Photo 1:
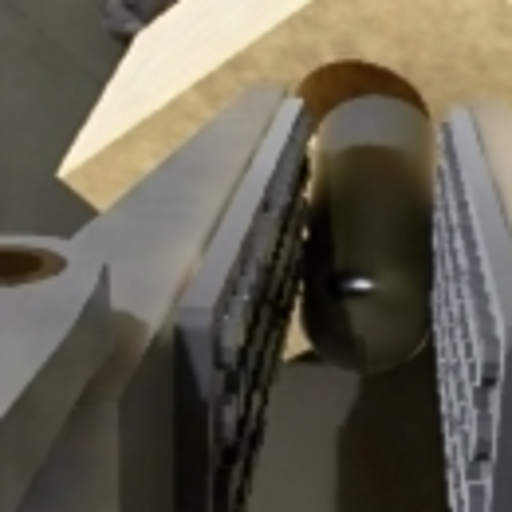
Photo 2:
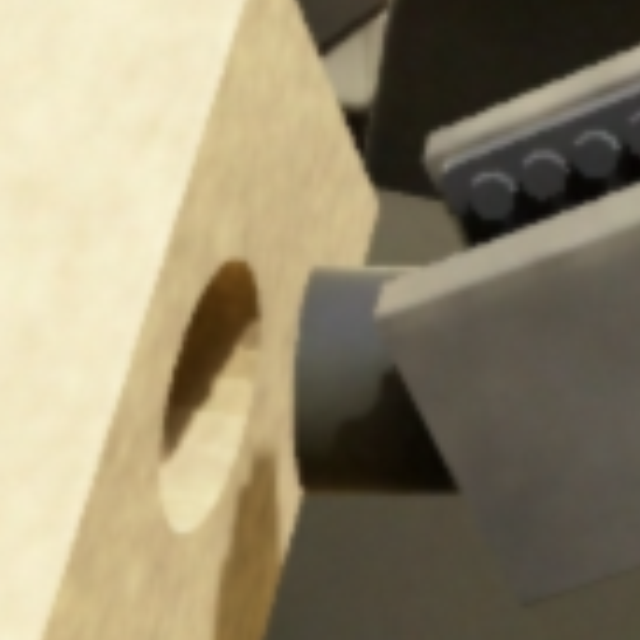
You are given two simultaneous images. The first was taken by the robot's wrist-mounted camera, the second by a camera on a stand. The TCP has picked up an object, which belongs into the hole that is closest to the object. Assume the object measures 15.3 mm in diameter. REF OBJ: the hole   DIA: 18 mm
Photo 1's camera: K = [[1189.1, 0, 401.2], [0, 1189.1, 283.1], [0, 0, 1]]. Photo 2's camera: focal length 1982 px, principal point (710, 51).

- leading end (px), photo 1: (377, 148)
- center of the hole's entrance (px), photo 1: (361, 118)
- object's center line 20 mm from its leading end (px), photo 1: (369, 252)
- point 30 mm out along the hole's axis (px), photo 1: (306, 285)
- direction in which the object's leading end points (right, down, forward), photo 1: [0.03, -0.67, 0.74]
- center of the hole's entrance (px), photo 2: (213, 394)
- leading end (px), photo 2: (313, 379)
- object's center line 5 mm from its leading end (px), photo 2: (387, 380)
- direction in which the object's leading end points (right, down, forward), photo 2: [-1.00, -0.02, -0.03]
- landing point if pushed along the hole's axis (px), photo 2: (230, 365)
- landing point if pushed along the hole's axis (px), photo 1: (385, 119)
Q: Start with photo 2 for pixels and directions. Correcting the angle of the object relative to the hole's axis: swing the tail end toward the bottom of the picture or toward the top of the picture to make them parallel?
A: down
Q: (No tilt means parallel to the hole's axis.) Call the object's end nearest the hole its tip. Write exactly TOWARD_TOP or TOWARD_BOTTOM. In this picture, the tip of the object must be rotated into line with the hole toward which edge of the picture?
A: TOWARD_TOP
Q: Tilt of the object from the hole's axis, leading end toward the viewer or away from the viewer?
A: toward
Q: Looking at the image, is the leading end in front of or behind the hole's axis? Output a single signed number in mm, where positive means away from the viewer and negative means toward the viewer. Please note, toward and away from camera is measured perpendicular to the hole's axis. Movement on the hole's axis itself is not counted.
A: 2.4
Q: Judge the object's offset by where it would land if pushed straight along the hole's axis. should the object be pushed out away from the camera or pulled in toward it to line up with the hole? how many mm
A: pulled in toward the camera, 2.4 mm
